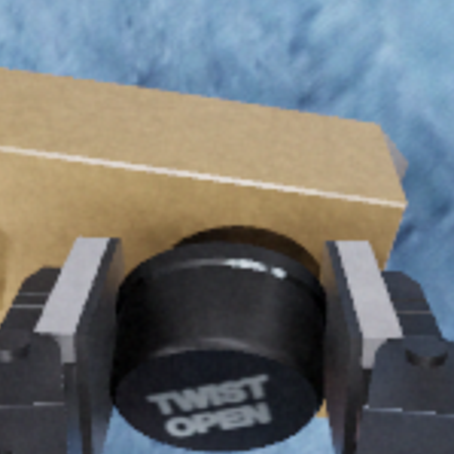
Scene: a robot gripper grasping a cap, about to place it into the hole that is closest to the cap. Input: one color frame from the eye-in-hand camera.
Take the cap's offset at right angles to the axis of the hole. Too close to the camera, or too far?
Too close.
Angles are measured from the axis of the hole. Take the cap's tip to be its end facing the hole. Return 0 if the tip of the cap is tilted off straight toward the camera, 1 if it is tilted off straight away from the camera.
0
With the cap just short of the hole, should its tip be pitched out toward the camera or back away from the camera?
Back away from the camera
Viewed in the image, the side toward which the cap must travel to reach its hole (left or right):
Right
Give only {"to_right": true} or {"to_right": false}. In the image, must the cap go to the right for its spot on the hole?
{"to_right": true}
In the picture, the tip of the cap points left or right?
right
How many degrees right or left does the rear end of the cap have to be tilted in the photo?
4.4° right.
